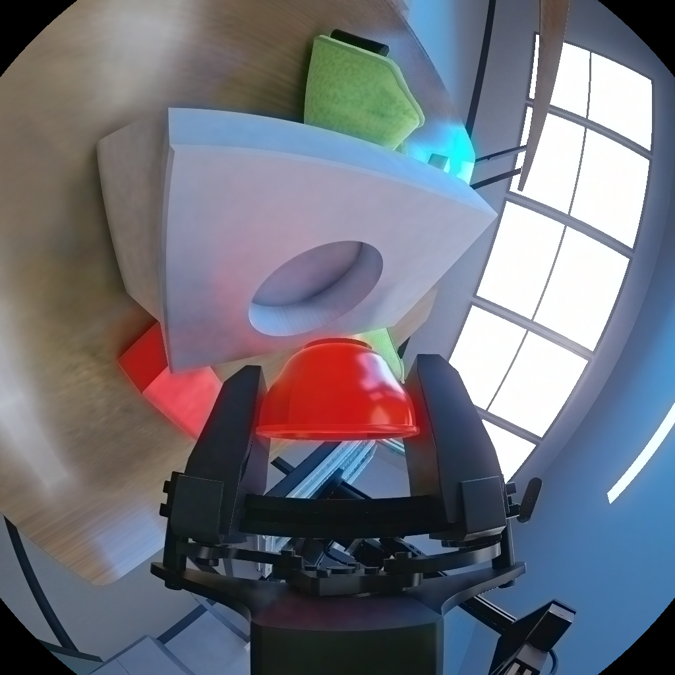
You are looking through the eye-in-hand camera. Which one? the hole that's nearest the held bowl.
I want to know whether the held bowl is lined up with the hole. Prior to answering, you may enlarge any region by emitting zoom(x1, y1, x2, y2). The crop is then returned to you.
zoom(180, 170, 520, 510)
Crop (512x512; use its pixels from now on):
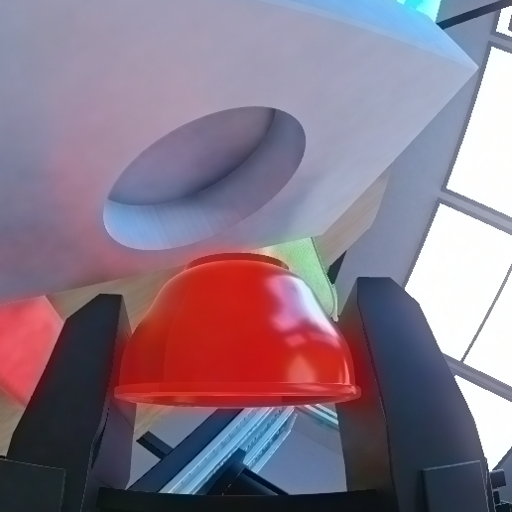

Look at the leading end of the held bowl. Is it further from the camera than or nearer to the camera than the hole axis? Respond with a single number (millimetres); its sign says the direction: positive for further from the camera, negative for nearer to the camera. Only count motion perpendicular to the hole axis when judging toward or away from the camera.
19

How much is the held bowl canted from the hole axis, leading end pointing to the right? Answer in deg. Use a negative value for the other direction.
25

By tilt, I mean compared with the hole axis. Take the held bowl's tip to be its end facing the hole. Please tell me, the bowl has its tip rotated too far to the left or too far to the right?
Too far to the right.
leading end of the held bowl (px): (236, 272)
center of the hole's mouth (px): (209, 188)
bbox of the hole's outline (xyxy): [103, 106, 305, 250]
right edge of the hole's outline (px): (305, 140)
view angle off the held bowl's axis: 70 degrees
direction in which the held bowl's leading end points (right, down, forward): [0.00, -0.92, 0.38]
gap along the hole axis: 10 mm
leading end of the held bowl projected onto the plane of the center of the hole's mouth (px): (217, 234)
